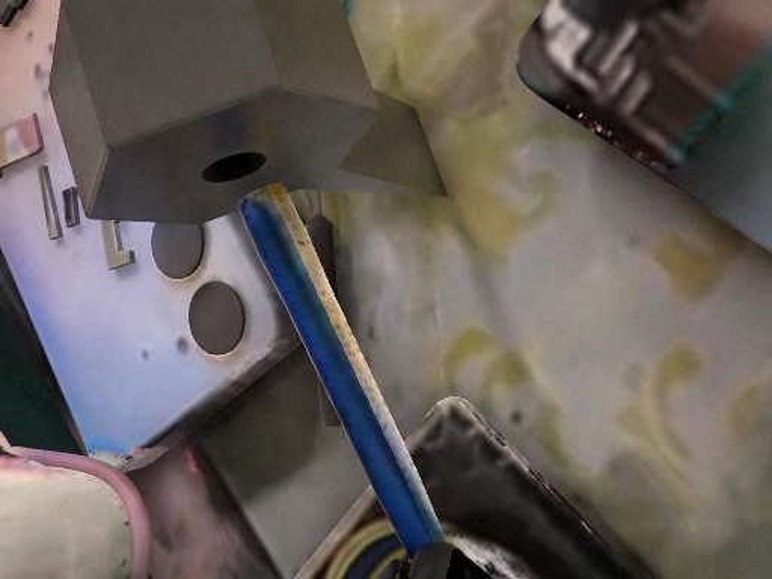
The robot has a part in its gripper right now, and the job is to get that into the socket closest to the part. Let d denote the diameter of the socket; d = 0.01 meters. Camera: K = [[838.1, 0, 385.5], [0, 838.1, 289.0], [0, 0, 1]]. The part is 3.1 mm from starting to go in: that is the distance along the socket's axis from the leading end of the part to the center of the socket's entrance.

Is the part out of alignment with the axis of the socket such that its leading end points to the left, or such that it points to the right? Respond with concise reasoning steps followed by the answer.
Leading end at (260, 195)
50 mm back along its center line: (398, 487)
If it were straight, that would be at (362, 504)
The difference has a component of 39.7 px to the right
At about 6.72 px/mm, that's 39.7 / 6.72 = 5.9 mm
Its rear end leans asin(5.9 / 50) = 7° that way, so its leading end points to the left
Answer: Left

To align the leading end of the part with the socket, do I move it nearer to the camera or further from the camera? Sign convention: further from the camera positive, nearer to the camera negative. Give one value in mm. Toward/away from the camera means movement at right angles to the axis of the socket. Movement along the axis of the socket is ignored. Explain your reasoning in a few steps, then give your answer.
Leading end at (260, 195), socket at (234, 167)
Gap along the axis ≈ 3.1 mm
Pushed straight in, it lands at (254, 178)
Its miss has a component of 15.8 px further from the camera
Scale that way ≈ 2.29 px/mm
Offset = 15.8 / 2.29 = 6.9 mm
Answer: -6.9

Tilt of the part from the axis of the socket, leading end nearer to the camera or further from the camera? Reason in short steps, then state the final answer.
If it were straight, the part would be seen about 71° from end-on
It's seen about 75° from end-on
Its rear end leans 75 - 71 = 4° further from the camera, so its leading end points nearer to the camera
Answer: Nearer

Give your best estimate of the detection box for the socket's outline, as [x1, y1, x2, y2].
[201, 152, 266, 182]

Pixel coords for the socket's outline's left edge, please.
(201, 177)

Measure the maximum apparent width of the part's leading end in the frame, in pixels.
50 px

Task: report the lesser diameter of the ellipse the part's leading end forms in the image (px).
14 px

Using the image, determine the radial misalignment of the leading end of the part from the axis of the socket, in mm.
7.3 mm
